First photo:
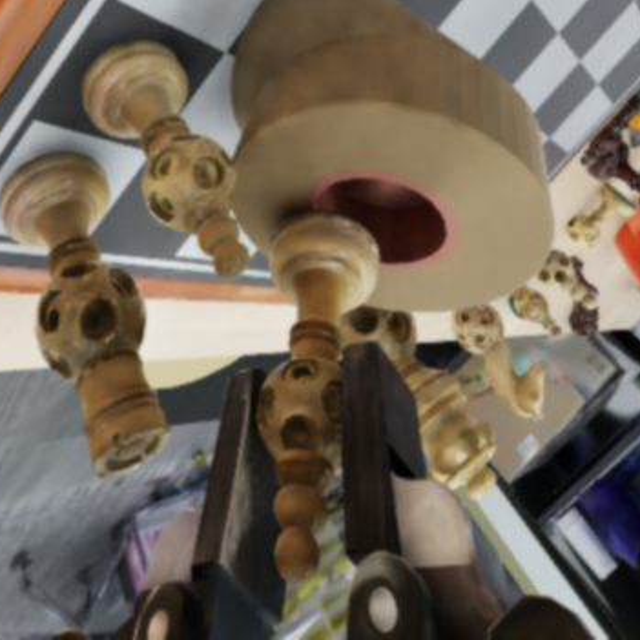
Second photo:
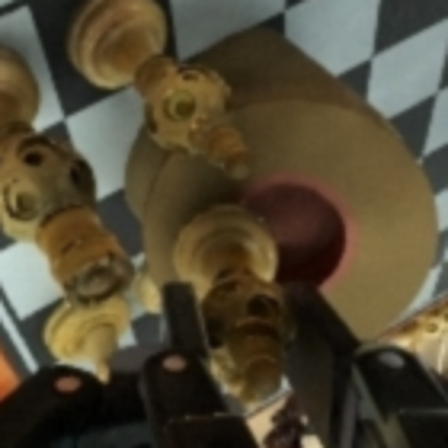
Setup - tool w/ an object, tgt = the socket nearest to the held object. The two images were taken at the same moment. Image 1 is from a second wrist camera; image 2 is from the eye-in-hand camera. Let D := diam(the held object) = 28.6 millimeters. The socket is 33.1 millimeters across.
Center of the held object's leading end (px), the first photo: (324, 248)
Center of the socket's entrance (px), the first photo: (377, 223)
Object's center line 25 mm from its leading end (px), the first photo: (316, 335)
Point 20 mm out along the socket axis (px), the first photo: (367, 296)
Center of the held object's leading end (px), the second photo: (224, 250)
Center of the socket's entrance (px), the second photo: (284, 240)
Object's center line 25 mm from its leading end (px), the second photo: (236, 287)
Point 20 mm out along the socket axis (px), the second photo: (287, 272)
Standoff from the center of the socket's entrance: 3 mm
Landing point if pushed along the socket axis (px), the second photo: (224, 245)
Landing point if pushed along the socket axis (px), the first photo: (326, 238)
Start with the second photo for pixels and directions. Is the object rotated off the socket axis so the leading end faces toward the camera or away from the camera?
Away
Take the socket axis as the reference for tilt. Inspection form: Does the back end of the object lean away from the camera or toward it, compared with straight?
The back end leans 3° toward the camera.
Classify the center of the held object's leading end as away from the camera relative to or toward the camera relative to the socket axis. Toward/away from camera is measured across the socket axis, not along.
Away
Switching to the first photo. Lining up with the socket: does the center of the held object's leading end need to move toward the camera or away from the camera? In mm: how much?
Toward, 11 mm
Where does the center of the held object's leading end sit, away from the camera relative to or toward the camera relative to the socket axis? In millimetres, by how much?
Away, 11 mm
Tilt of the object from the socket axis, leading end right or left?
Left
